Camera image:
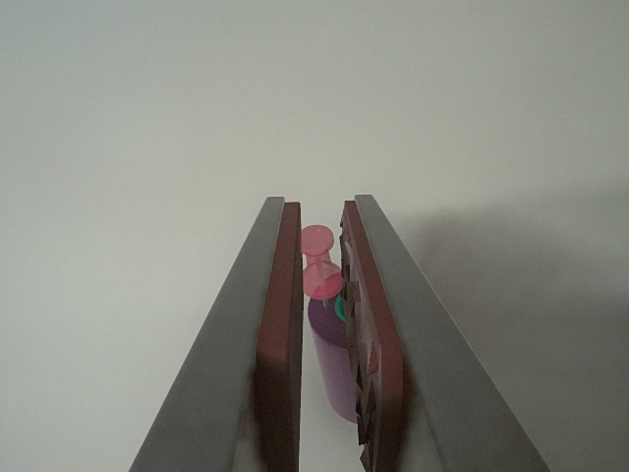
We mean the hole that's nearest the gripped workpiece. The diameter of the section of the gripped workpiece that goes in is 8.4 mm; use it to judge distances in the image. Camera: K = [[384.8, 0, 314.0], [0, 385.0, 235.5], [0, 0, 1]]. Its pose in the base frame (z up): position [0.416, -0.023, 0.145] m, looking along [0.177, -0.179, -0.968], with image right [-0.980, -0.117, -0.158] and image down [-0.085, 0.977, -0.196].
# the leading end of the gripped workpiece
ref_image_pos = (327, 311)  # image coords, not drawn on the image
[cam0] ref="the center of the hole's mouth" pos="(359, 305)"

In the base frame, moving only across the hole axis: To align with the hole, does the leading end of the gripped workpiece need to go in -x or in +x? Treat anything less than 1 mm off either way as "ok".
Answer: -x
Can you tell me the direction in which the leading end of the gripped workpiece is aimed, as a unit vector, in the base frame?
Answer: [-0.06, 0.56, -0.83]
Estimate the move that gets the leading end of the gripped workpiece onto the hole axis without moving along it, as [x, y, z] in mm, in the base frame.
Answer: [-6.5, -3.9, -2.4]
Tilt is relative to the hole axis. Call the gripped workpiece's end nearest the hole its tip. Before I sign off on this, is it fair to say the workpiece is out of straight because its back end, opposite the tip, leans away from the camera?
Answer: No
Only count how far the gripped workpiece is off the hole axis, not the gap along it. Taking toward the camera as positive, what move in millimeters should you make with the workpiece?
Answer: -2.9 mm
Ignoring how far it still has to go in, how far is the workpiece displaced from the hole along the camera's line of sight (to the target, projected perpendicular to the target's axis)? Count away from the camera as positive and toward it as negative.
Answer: -2.9 mm
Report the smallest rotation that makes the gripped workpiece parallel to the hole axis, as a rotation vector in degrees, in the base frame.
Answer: [4, 1, 1]
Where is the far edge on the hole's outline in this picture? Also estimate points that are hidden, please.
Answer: (356, 289)
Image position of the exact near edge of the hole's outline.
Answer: (362, 321)
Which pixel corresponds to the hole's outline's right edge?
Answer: (379, 302)
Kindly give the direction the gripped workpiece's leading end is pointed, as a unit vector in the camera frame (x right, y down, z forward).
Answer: [0.12, 0.71, 0.69]
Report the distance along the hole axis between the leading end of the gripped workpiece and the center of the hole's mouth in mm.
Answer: 2.5 mm
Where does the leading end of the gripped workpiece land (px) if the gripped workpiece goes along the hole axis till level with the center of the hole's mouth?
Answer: (328, 318)
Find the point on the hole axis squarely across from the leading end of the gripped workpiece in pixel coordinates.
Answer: (358, 298)
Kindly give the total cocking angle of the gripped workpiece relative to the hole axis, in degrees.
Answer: 4
